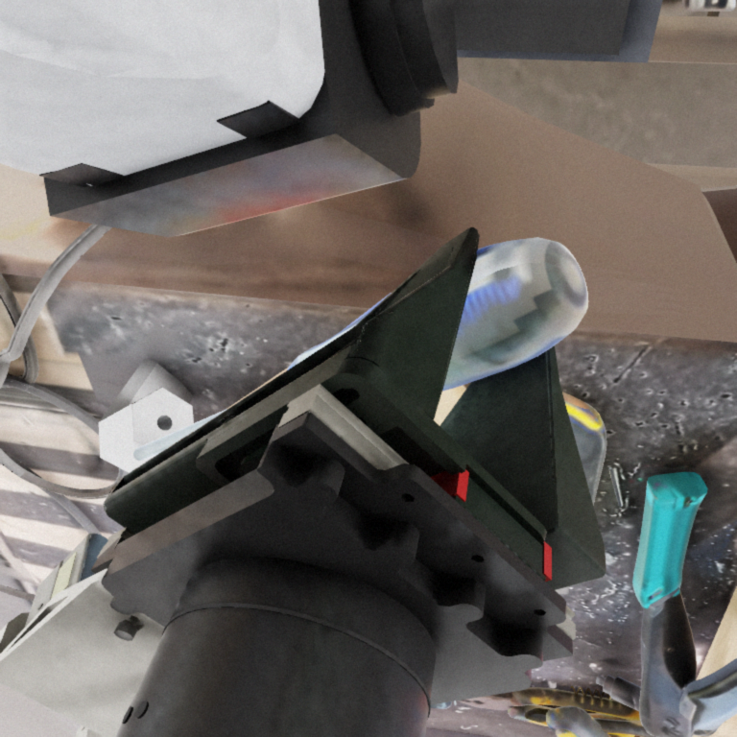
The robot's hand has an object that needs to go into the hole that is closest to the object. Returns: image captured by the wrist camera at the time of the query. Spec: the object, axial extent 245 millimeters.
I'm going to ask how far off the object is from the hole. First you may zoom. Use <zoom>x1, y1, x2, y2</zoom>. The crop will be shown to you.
<zoom>80, 400, 230, 550</zoom>
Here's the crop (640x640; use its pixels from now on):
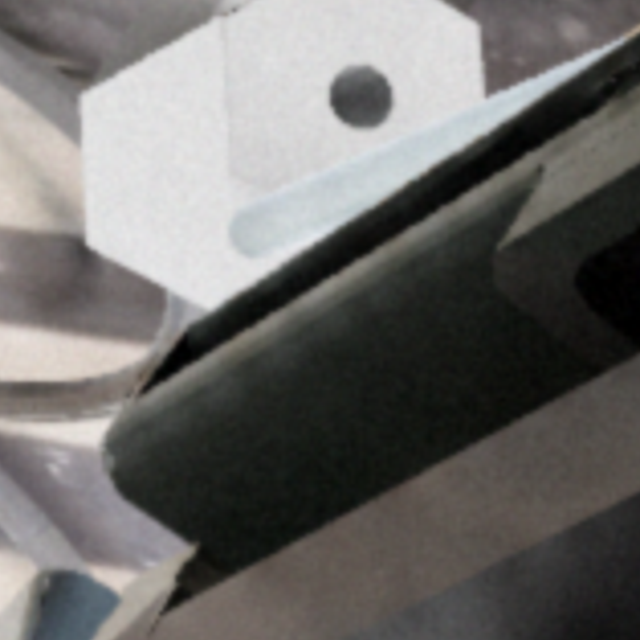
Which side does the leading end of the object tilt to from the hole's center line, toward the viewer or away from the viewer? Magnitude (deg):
0 deg
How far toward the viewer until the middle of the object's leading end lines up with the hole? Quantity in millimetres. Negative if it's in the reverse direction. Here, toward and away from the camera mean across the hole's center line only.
-24.2
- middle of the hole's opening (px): (361, 97)
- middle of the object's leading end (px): (250, 234)
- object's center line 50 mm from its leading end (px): (456, 146)
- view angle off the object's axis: 27 deg
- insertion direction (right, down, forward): [-0.68, 0.28, 0.68]
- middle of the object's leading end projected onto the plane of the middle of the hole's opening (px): (228, 243)
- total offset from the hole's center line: 26.0 mm
